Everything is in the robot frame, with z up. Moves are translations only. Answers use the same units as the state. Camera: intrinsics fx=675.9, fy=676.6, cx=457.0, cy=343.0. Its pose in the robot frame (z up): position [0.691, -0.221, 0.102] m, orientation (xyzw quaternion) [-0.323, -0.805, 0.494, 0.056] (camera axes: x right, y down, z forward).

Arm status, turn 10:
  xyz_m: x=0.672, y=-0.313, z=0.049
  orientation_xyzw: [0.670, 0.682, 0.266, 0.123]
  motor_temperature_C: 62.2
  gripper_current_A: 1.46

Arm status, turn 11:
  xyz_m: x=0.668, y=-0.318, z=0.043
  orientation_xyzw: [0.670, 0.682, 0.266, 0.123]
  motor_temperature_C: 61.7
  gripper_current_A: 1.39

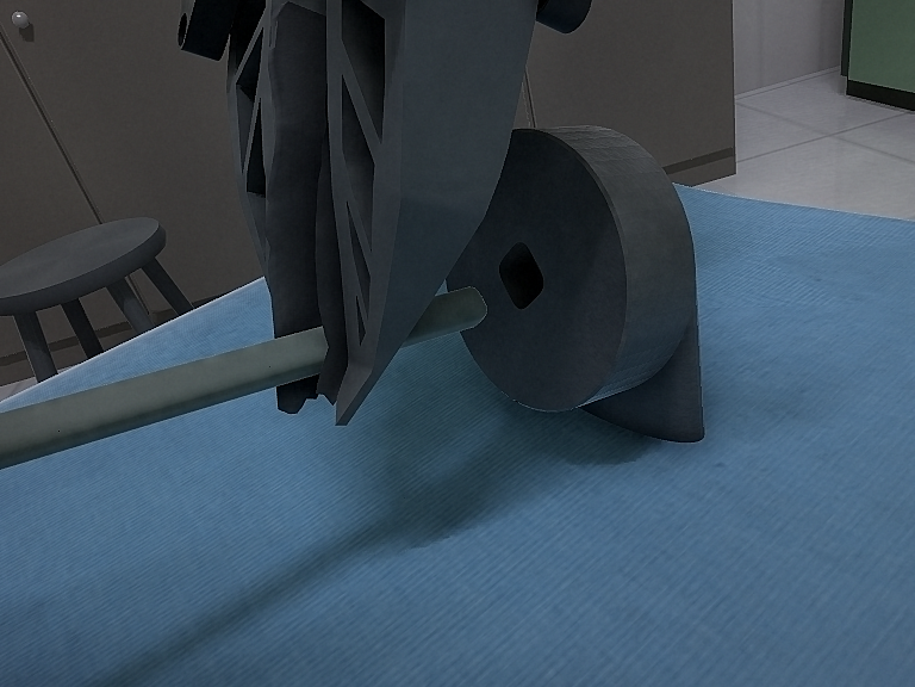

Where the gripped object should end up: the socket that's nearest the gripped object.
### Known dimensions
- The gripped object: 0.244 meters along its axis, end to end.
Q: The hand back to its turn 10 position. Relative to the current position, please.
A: x=0.004, y=0.005, z=0.006
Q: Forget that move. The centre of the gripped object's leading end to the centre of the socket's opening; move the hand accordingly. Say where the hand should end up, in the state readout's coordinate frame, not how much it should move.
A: x=0.654, y=-0.321, z=0.042
